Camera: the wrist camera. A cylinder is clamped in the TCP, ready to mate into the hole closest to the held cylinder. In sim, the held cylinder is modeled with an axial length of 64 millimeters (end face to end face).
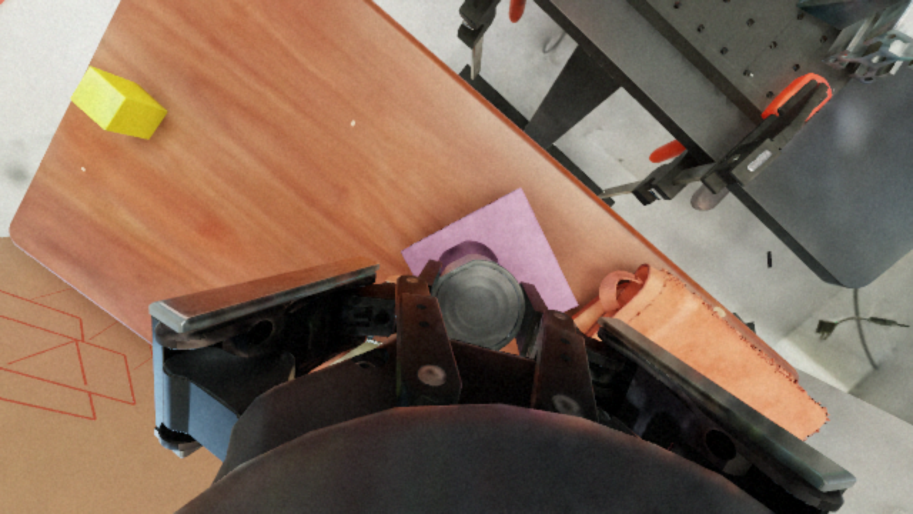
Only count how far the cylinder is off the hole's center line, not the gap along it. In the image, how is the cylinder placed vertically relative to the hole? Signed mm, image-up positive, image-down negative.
-8 mm
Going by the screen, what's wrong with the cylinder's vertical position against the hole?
It's low
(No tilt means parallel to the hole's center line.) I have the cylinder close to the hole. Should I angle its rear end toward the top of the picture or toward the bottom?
Bottom
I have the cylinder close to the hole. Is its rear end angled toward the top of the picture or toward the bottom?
Top
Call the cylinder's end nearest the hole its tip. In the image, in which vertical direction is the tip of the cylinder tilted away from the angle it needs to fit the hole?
Down
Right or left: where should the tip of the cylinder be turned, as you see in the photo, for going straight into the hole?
right
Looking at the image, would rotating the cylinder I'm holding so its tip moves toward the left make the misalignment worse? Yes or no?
Yes
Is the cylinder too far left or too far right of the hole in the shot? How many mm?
Right, 3 mm
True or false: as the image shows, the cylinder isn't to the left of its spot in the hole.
True
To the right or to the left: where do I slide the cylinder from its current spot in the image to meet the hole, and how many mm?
To the left, 3 mm
